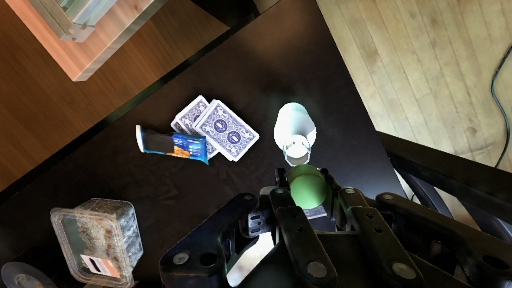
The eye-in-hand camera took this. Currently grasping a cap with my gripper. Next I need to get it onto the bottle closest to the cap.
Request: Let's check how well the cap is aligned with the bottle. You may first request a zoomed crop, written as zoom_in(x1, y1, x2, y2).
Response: zoom_in(260, 120, 360, 220)
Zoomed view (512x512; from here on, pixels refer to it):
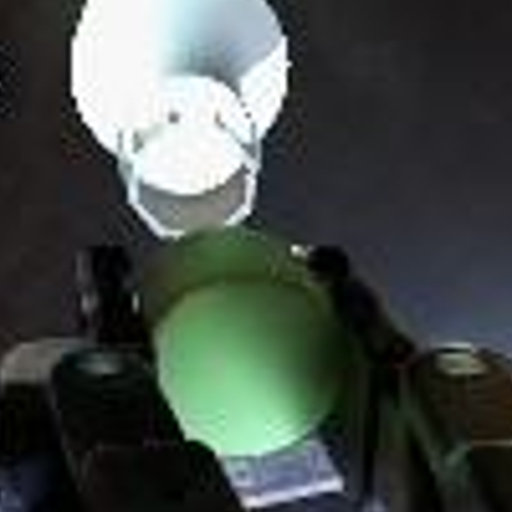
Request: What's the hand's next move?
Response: Swing the cap's rear end 6.5 degrees left, pivoting on its leading end. Shift the cap 1.7 mm left and 7.5 mm closer to the camera. Then slide it straight on.
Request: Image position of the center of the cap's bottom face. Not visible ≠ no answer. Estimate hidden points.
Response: (220, 313)
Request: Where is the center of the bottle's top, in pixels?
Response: (191, 183)
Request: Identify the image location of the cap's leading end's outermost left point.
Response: (125, 328)
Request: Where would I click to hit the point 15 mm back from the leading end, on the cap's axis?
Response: (241, 366)
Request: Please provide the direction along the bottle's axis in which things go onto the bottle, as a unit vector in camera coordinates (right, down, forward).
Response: [0.14, -0.33, 0.93]
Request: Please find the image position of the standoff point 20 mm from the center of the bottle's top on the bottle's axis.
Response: (197, 233)
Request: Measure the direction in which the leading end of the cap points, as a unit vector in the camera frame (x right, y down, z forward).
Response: [0.03, -0.29, 0.96]
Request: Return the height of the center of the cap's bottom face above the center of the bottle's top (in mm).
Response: 31.6 mm
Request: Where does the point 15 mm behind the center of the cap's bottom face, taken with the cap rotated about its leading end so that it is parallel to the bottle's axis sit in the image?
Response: (228, 370)
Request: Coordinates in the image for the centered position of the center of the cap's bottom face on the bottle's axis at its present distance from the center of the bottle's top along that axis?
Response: (202, 268)
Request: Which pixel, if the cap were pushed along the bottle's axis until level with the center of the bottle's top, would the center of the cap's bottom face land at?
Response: (207, 222)
